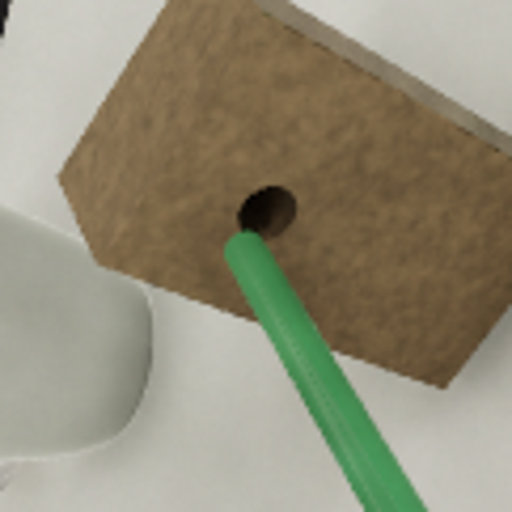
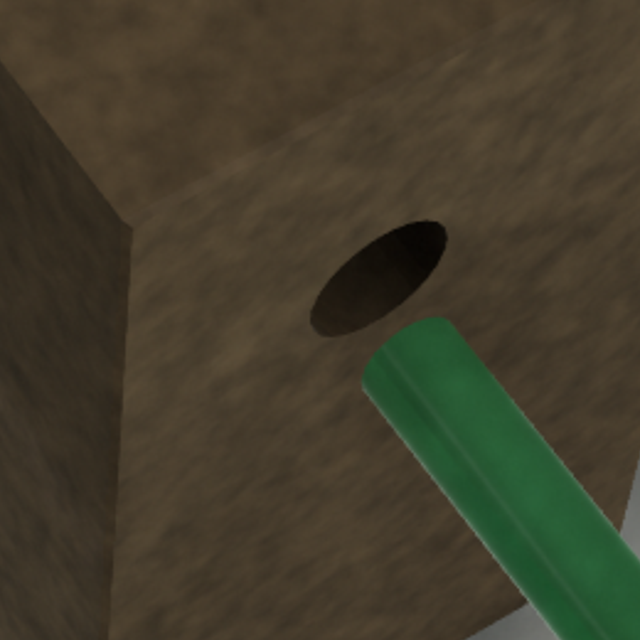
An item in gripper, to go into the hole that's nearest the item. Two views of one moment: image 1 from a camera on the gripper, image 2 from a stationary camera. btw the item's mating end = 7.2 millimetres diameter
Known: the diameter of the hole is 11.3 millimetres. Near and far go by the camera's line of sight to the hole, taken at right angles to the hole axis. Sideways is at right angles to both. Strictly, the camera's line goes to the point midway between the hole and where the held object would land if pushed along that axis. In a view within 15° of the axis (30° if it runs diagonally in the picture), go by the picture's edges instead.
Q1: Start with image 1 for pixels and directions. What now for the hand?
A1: Tilt the item's rear end 2 degrees to the right and 2 degrees away from the viewer, pivoting on its leading end. Shift the item 7 mm to the right and 4 mm away from the viewer. Then guide it straight in.
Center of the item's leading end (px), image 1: (244, 249)
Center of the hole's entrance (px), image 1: (267, 213)
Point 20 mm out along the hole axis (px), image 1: (312, 275)
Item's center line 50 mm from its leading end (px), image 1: (355, 441)
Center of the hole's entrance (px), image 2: (378, 279)
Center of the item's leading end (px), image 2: (406, 356)
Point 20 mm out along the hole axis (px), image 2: (549, 496)
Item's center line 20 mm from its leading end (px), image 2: (581, 576)
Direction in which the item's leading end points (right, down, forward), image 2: [-0.55, -0.74, 0.40]
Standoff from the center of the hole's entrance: 9 mm
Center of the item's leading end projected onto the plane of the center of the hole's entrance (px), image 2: (329, 257)
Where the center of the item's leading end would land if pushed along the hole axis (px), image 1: (226, 222)
